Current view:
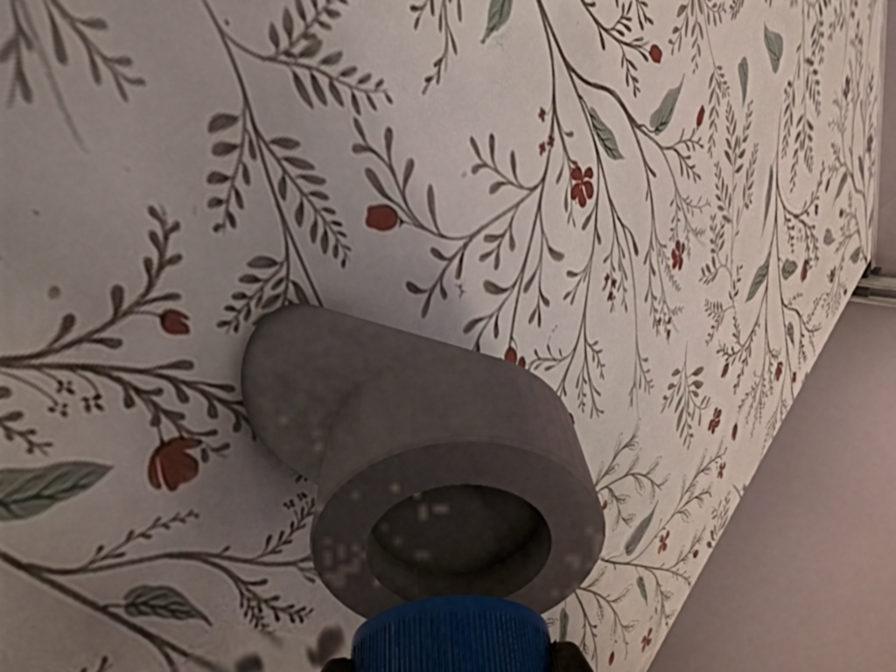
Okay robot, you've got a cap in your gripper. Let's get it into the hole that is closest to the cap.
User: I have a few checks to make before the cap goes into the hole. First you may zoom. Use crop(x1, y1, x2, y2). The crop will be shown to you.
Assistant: crop(260, 332, 600, 672)
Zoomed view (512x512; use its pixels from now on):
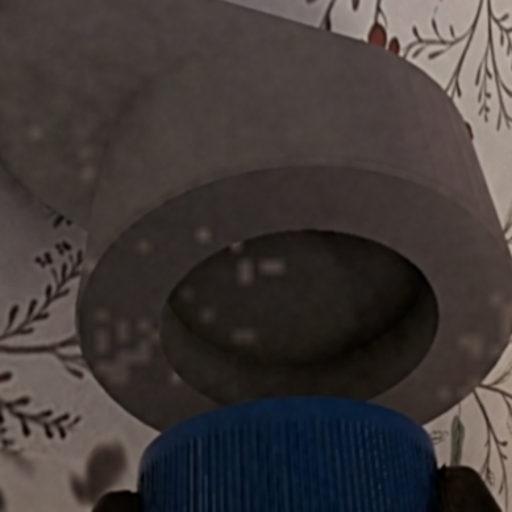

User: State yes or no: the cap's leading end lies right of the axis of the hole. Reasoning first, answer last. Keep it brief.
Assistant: Leading end at [287, 464], hole at [300, 330]
Gap along the axis ≈ 14.8 mm
Pushed straight in, it lands at [279, 343]
Its miss has a component of 20.9 px left
Scale that way ≈ 8.69 px/mm
Offset = 20.9 / 8.69 = 2.4 mm
So: No

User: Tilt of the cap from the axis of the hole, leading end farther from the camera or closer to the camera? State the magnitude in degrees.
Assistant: 10° closer

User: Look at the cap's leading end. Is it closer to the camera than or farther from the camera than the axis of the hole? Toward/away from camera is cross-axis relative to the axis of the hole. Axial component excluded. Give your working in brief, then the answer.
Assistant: Leading end at [287, 464], hole at [300, 330]
Gap along the axis ≈ 14.8 mm
Pushed straight in, it lands at [279, 343]
Its miss has a component of 11.3 px farther from the camera
Scale that way ≈ 5.7 px/mm
Offset = 11.3 / 5.7 = 2.0 mm
So: Farther
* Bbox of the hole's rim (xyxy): [159, 229, 438, 416]
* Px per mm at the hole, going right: 8.7
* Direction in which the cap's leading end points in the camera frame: [-0.06, -0.66, 0.75]
